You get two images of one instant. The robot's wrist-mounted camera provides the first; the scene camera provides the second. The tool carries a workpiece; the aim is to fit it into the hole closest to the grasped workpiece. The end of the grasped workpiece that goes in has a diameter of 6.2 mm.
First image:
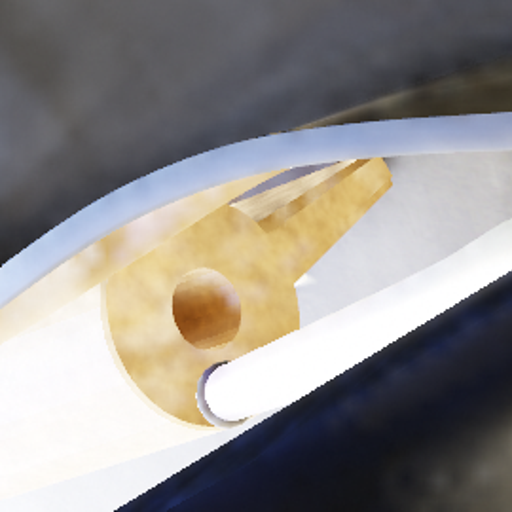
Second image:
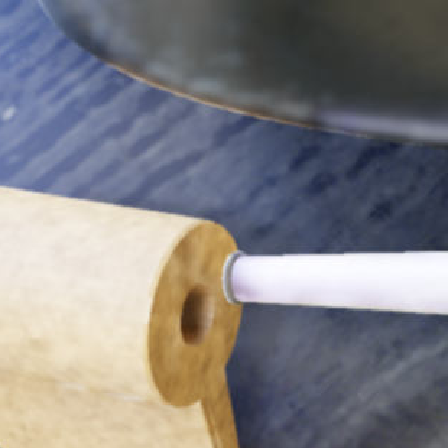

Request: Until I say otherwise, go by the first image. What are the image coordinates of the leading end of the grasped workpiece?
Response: x=224, y=395
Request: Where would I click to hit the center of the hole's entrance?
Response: x=207, y=309
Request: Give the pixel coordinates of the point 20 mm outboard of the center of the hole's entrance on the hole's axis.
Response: x=348, y=259
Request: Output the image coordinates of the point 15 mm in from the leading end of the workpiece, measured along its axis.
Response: x=319, y=358
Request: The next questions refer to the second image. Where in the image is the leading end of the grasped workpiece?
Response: x=234, y=278
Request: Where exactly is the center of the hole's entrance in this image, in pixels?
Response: x=197, y=314
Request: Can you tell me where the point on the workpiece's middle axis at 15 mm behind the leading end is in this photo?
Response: x=354, y=281
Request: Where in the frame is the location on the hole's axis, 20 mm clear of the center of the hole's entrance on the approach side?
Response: x=346, y=342
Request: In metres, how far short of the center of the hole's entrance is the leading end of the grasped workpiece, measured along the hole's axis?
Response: 0.0100 m
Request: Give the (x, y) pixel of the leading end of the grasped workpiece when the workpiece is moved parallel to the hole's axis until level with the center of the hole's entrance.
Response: x=158, y=265
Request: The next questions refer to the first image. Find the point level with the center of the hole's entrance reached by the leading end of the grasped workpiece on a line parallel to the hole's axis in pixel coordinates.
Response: x=154, y=418
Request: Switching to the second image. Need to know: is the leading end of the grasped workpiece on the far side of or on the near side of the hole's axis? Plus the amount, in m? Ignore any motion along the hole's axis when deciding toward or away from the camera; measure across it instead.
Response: 0.0114 m to the near side
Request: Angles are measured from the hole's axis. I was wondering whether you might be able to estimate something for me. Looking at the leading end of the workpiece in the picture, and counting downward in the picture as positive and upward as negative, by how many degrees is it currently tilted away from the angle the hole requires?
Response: +7°
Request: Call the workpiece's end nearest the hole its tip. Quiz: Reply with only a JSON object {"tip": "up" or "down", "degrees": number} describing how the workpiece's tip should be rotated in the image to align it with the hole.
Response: {"tip": "up", "degrees": 7}
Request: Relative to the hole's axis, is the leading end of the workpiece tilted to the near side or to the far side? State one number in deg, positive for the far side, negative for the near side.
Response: 1
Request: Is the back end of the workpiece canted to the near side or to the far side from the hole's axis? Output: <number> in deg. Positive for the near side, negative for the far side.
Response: 1
